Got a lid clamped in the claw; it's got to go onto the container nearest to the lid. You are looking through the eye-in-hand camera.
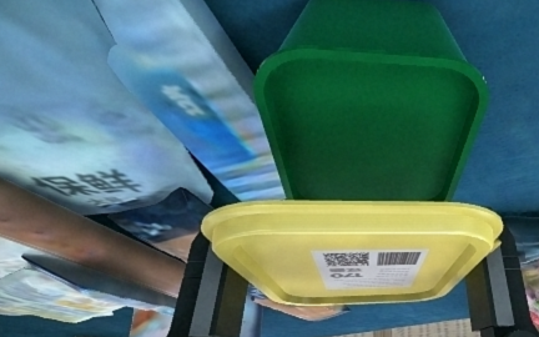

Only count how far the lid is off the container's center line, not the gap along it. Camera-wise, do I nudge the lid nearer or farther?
nearer
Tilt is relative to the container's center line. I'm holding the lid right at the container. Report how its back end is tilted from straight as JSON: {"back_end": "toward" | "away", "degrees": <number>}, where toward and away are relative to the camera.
{"back_end": "away", "degrees": 8}
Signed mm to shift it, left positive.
-3.4 mm
